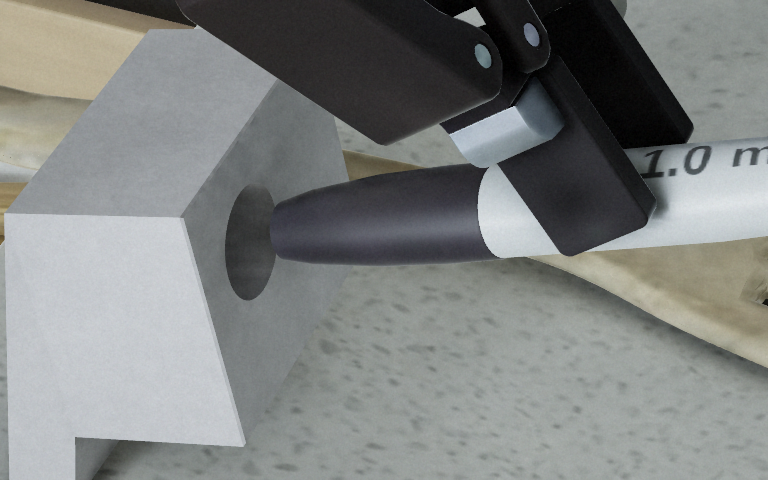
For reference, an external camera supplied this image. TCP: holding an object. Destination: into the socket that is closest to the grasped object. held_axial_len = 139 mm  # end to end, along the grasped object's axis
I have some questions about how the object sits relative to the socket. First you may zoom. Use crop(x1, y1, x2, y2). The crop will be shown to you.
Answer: crop(200, 0, 650, 450)
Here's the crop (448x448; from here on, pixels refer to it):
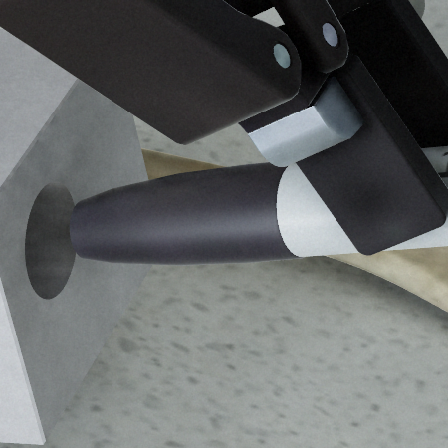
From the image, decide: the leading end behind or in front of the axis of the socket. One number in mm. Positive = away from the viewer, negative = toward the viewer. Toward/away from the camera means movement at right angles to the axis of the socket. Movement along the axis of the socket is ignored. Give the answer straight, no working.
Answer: -3.5
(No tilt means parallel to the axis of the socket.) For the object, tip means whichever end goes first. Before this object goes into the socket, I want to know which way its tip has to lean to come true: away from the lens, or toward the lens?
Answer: Toward the lens
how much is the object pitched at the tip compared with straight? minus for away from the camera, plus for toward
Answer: -6°
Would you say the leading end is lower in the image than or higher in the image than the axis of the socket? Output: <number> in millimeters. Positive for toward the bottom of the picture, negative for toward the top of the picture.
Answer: -2.5
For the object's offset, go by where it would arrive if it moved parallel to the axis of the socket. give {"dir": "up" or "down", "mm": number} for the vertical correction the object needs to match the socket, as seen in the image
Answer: {"dir": "down", "mm": 2.5}
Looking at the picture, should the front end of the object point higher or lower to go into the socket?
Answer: higher
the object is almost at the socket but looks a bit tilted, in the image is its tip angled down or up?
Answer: its tip is angled down.
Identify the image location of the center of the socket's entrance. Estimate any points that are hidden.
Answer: (51, 240)
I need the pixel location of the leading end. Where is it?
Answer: (84, 229)
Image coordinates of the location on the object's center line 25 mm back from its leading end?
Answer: (186, 219)
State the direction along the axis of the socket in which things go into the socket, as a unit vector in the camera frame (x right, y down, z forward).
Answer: [-0.92, -0.03, 0.39]
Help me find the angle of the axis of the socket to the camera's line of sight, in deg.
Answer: 65
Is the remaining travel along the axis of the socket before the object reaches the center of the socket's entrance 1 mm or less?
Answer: No
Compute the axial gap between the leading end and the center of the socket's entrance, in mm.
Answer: 9.2
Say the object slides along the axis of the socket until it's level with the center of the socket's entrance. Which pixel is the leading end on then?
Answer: (45, 228)
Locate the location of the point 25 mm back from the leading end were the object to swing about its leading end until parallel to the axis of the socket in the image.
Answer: (192, 232)
